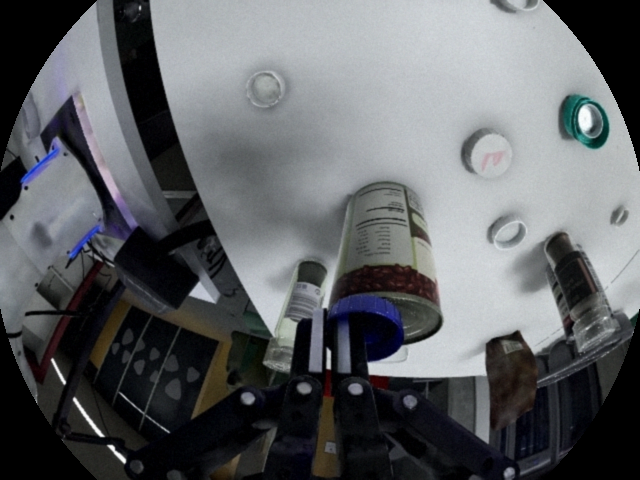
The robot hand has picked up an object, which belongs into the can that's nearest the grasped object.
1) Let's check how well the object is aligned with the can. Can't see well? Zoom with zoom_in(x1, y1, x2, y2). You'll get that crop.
zoom_in(200, 110, 510, 420)
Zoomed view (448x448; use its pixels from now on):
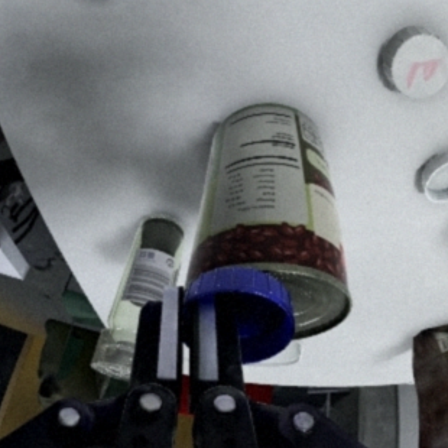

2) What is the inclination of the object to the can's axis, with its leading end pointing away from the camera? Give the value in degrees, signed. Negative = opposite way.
+19

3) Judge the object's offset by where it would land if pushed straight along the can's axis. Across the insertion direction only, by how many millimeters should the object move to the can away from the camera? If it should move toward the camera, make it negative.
+24.9 mm

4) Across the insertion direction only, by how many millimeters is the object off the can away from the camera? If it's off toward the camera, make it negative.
-24.9 mm

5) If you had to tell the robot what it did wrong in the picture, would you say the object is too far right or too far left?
I'd say it's too far left.

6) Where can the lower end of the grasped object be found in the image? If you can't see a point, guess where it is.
(237, 306)

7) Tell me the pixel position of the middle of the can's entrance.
(265, 314)

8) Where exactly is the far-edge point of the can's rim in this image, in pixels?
(260, 341)

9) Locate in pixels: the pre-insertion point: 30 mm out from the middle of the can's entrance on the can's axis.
(259, 381)

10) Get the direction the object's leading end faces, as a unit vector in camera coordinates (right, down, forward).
[0.22, -0.43, 0.87]

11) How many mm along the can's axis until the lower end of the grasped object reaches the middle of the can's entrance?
8.3 mm

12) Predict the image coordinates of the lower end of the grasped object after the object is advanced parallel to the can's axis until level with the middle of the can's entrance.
(239, 286)
